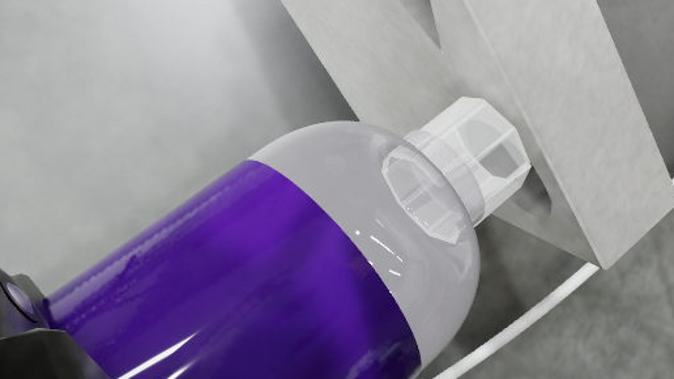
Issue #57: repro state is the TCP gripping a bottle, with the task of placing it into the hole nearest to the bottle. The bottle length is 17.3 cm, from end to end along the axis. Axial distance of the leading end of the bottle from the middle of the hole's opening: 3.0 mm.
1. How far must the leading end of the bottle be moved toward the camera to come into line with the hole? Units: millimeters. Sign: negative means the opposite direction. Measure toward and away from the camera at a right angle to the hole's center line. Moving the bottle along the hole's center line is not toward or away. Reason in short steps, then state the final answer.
Leading end at (488, 142), hole at (507, 169)
Gap along the axis ≈ 3.0 mm
Pushed straight in, it lands at (500, 132)
Its miss has a component of 18.0 px toward the camera
Scale that way ≈ 1.65 px/mm
Offset = 18.0 / 1.65 = 10.9 mm
Final answer: -10.9

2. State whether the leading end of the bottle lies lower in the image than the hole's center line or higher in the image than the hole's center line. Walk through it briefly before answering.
Leading end at (488, 142), hole at (507, 169)
Gap along the axis ≈ 3.0 mm
Pushed straight in, it lands at (500, 132)
Its miss has a component of 32.9 px up in the image
Scale that way ≈ 4.91 px/mm
Offset = 32.9 / 4.91 = 6.7 mm
Final answer: higher

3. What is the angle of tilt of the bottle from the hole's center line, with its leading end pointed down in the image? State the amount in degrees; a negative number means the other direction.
0

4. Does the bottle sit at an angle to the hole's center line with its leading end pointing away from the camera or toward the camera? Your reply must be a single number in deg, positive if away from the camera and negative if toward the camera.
11
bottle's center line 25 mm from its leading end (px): (396, 217)
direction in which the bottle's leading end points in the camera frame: [0.70, -0.58, 0.42]
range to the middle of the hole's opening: 16.3 cm
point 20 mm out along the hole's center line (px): (436, 229)
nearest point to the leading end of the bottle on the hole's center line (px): (497, 178)
